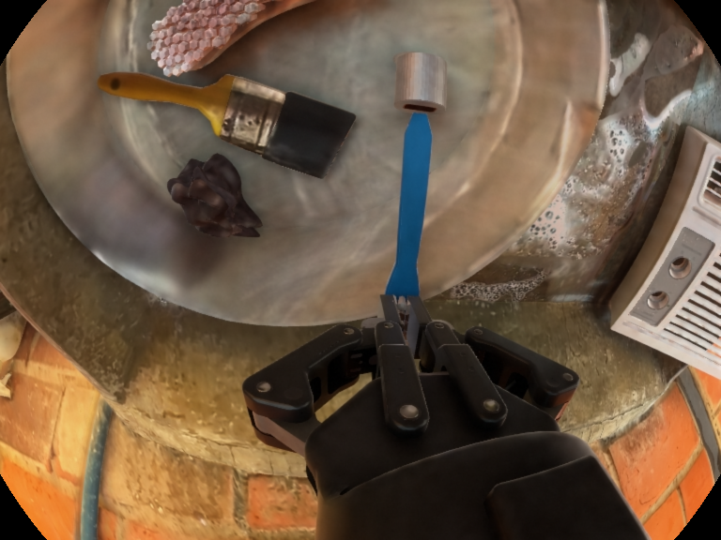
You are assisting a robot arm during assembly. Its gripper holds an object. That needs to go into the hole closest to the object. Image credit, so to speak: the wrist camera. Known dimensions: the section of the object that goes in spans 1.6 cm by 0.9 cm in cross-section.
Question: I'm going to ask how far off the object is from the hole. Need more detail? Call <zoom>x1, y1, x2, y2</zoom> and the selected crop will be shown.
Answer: <zoom>340, 70, 480, 210</zoom>
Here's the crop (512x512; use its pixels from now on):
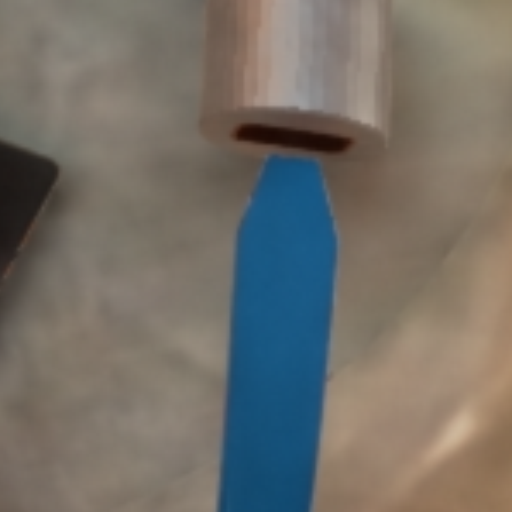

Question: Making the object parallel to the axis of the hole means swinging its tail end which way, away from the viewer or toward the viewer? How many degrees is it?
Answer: Toward, 1°

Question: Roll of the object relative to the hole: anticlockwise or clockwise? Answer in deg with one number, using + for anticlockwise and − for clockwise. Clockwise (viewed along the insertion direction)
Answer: 9

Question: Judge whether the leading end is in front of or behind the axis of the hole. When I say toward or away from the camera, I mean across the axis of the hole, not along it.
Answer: In front

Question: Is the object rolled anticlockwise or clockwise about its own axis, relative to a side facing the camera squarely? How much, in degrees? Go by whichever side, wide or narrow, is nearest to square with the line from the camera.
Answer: Clockwise, 3°

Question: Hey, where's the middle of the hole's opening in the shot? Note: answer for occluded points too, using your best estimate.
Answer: (292, 138)

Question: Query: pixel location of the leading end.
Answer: (292, 160)

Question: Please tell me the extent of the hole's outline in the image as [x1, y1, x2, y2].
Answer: [232, 122, 355, 154]

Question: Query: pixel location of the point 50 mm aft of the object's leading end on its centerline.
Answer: (268, 472)

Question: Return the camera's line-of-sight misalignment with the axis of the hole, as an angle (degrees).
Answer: 74°

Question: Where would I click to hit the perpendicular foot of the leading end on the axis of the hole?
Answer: (291, 165)

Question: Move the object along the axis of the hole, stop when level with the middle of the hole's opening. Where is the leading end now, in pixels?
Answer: (293, 132)

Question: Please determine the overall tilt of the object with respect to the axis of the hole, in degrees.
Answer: 1°
